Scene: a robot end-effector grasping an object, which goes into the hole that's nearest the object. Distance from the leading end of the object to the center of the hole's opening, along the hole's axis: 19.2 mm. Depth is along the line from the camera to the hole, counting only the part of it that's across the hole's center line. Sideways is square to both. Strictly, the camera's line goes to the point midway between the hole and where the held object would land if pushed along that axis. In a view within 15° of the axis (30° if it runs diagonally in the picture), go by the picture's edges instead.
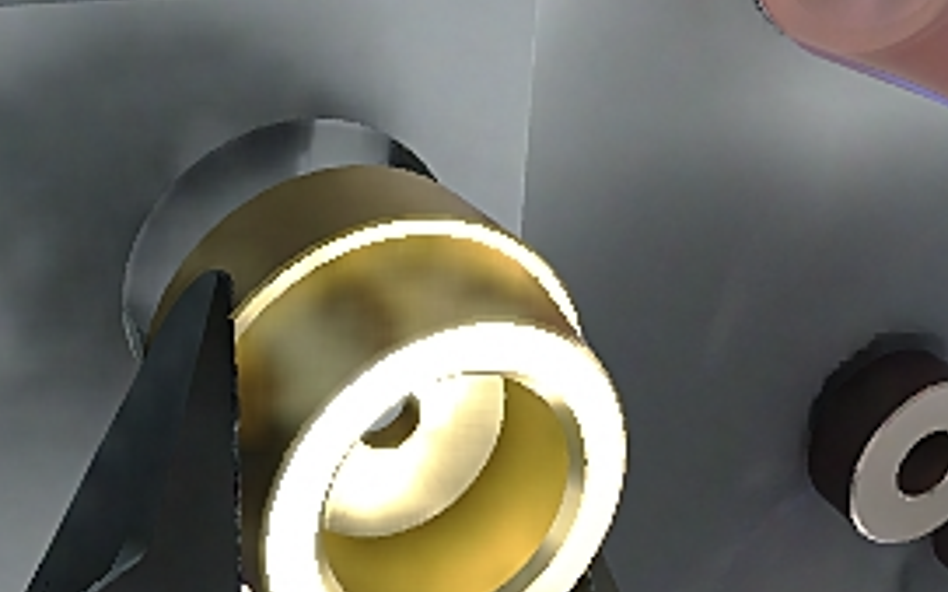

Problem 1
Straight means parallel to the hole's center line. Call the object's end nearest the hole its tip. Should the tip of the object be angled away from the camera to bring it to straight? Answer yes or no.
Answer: no
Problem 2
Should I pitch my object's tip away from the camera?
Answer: No.
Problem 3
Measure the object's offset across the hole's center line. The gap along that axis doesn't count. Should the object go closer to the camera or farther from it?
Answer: Farther
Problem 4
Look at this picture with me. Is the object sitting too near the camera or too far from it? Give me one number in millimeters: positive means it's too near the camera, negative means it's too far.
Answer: +3.0 mm
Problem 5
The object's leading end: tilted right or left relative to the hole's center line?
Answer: left
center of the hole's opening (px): (298,282)
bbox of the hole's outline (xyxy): [124, 119, 456, 431]
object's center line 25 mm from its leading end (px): (446,493)
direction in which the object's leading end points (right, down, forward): [-0.37, -0.25, 0.89]
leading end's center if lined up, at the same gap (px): (352,369)
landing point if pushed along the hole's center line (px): (284,265)
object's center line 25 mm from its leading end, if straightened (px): (436,513)
